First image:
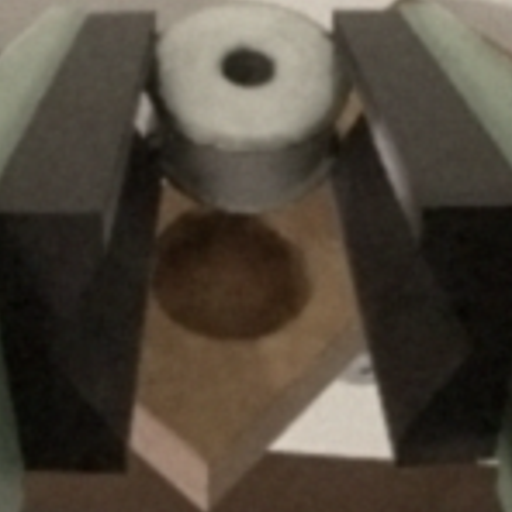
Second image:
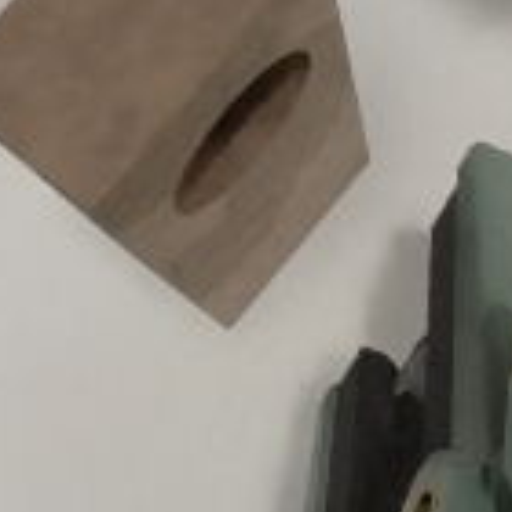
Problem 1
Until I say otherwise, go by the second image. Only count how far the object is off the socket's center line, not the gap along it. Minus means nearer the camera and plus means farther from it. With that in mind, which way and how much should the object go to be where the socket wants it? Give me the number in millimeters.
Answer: +2.2 mm

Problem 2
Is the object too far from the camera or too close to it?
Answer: Too close to the camera, by 2.2 mm.

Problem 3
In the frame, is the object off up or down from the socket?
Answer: down

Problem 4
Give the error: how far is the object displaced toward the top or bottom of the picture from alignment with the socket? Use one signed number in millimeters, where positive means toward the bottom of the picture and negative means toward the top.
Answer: +1.9 mm
